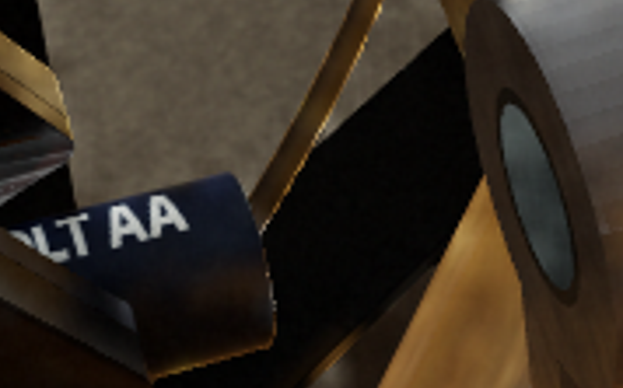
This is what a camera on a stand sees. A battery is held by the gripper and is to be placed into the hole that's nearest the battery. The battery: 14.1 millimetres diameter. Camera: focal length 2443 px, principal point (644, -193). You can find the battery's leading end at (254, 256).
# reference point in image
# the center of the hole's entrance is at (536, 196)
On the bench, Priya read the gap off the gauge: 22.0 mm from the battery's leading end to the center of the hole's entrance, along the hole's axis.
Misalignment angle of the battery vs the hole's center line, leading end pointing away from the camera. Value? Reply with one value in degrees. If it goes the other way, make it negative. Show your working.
If it were straight, the battery would be seen about 83° from end-on
It's seen about 81° from end-on
Its tail end leans 83 - 81 = 2° towards the camera, so its leading end points away from the camera
=> 2
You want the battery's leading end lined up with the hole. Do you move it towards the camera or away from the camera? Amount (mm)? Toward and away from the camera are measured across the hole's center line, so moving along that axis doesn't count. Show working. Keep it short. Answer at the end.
Leading end at (254, 256), hole at (536, 196)
Gap along the axis ≈ 22.0 mm
Pushed straight in, it lands at (514, 173)
Its miss has a component of 13.7 px away from the camera
Scale that way ≈ 2.8 px/mm
Offset = 13.7 / 2.8 = 4.9 mm
=> 4.9 mm towards
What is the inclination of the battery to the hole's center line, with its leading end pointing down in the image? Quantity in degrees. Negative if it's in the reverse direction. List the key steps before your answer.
Leading end at (254, 256)
10 mm back along its center line: (128, 290)
If it were straight, that would be at (130, 296)
The difference has a component of 6.5 px up in the image
At about 12.98 px/mm, that's 6.5 / 12.98 = 0.5 mm
Its tail end leans asin(0.5 / 10) = 3° that way, so its leading end points down in the image
=> 3
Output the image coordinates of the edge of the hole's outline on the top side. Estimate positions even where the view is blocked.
(507, 104)
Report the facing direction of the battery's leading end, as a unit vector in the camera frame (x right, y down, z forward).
[0.92, -0.20, 0.34]
